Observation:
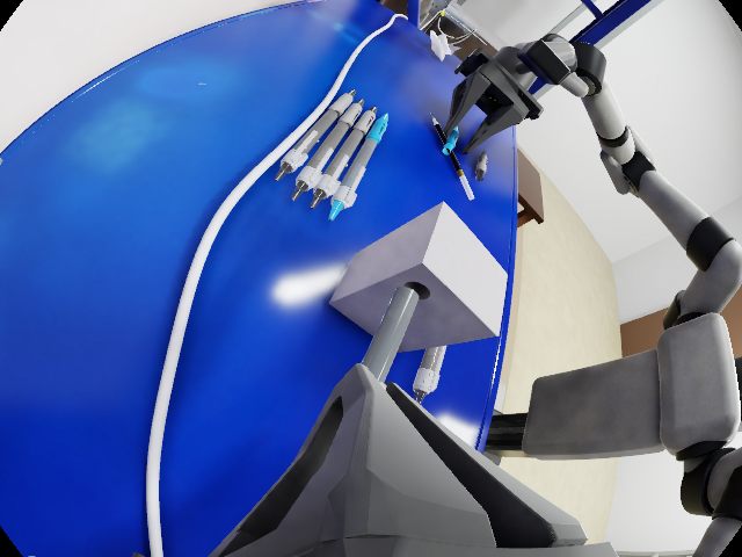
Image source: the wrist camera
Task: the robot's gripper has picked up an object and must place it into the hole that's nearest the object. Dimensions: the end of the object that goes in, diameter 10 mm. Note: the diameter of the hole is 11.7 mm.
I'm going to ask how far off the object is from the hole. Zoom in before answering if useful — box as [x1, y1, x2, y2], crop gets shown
[350, 260, 470, 380]
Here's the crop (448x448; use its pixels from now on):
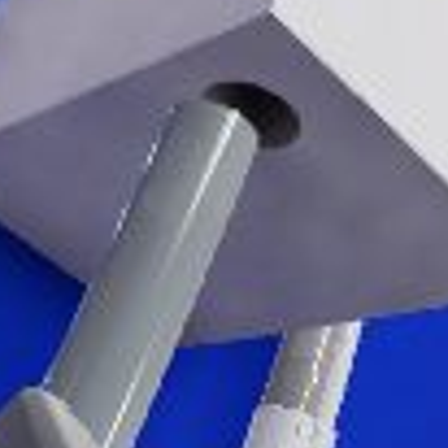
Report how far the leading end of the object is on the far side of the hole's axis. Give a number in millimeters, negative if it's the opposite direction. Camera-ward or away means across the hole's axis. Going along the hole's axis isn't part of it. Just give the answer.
-0.7
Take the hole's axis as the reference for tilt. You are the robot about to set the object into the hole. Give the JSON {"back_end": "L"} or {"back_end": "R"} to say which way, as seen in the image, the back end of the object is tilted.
{"back_end": "L"}
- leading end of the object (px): (215, 127)
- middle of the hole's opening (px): (249, 116)
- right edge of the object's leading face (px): (257, 145)
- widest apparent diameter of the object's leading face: 91 px
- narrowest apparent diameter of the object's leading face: 46 px
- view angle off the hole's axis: 56°
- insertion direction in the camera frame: [0.36, -0.75, 0.55]
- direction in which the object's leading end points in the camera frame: [0.40, -0.77, 0.50]
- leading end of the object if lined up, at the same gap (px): (240, 141)
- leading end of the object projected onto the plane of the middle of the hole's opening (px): (224, 102)
